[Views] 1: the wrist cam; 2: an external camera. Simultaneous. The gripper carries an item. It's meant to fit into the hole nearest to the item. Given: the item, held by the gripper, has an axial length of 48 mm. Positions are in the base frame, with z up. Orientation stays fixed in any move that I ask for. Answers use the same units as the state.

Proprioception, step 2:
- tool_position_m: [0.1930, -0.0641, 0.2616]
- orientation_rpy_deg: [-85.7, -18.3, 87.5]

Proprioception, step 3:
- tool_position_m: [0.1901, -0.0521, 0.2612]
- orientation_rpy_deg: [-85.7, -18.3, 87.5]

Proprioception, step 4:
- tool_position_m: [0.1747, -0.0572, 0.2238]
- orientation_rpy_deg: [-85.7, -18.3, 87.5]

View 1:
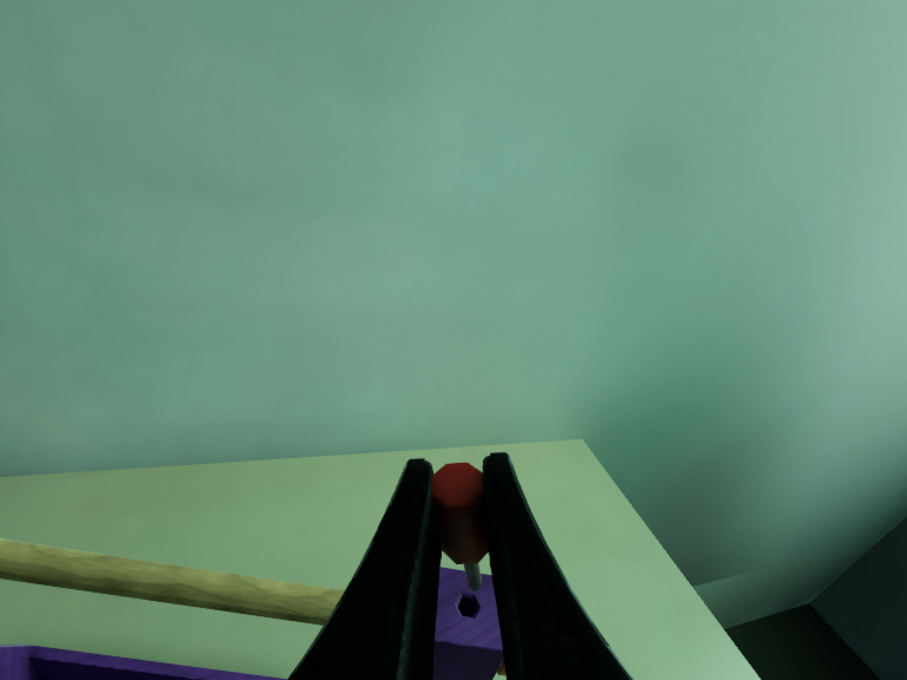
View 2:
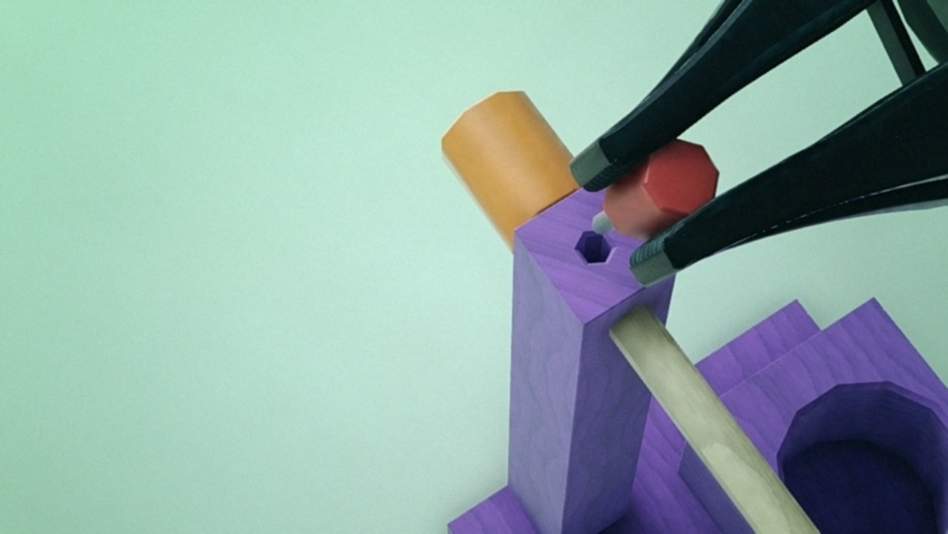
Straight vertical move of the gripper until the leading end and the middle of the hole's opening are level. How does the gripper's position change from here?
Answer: [0.0000, 0.0000, -0.0095]

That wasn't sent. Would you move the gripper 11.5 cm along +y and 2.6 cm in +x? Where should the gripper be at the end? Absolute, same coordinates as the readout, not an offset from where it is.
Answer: [0.2007, 0.0578, 0.2238]
